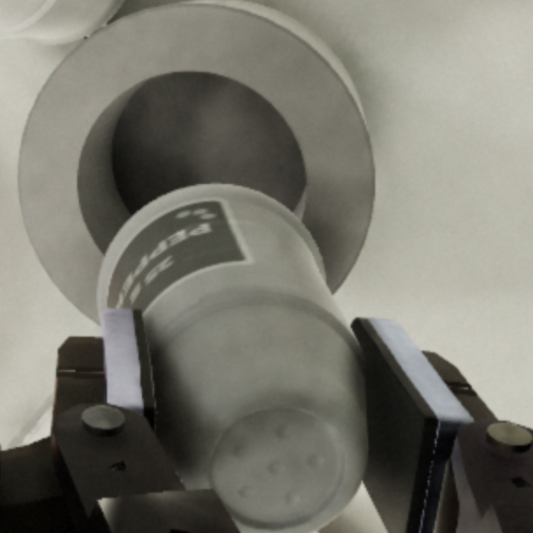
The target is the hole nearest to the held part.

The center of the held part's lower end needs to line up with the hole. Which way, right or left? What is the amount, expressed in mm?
left, 7 mm
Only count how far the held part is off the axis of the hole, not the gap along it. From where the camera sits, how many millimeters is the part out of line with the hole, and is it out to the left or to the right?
7 mm, to the right
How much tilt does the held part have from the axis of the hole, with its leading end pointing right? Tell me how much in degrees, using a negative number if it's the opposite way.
-13.7
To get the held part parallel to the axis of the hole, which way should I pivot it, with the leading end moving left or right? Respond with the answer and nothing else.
right
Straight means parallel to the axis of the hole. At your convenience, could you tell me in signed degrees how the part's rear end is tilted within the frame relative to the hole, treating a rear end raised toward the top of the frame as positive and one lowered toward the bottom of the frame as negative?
-2.5°
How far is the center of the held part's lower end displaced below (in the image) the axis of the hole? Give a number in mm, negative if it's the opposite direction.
19
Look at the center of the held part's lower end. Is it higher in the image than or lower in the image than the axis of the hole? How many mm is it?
lower, 19 mm
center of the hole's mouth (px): [188, 187]
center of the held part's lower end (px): [210, 292]
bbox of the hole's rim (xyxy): [77, 71, 306, 297]
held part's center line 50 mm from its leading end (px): [250, 399]
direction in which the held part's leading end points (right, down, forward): [-0.01, -0.29, 0.96]
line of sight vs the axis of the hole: 13.3 degrees
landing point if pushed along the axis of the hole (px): [217, 273]
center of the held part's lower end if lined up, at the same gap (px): [179, 201]
